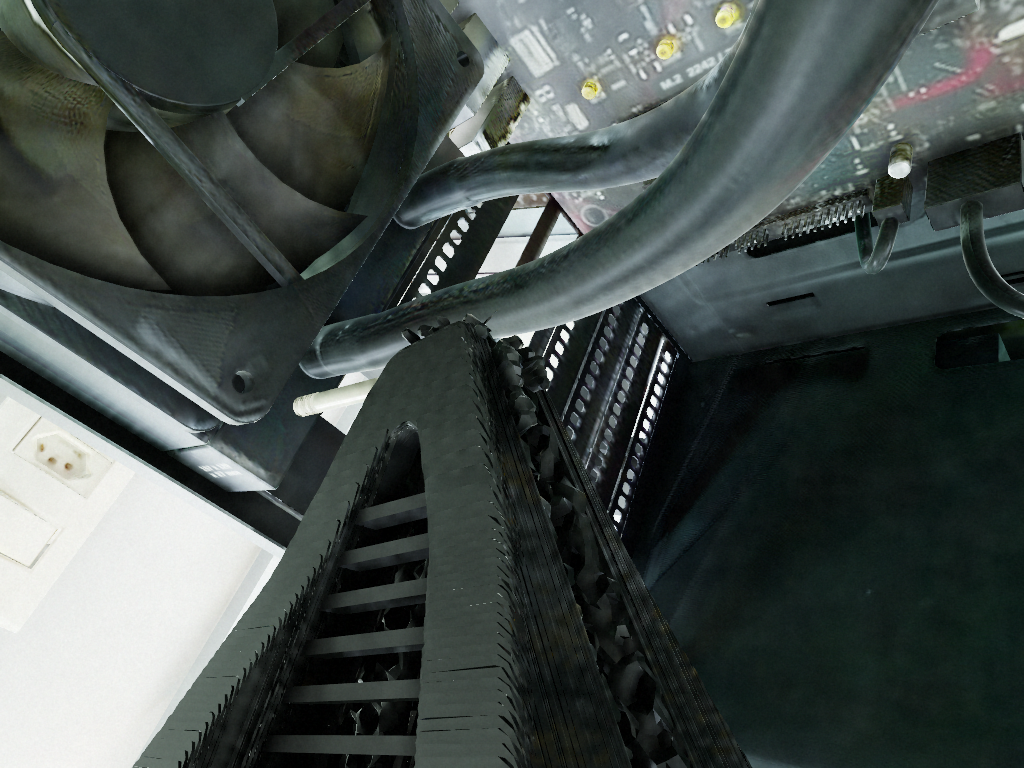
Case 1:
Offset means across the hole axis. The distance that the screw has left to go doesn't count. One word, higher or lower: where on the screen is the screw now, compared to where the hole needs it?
lower
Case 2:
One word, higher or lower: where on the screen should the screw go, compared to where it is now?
higher
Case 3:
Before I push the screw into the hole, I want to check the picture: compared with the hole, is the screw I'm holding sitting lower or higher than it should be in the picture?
lower
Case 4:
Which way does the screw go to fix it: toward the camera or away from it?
Toward the camera, 1.7 mm.
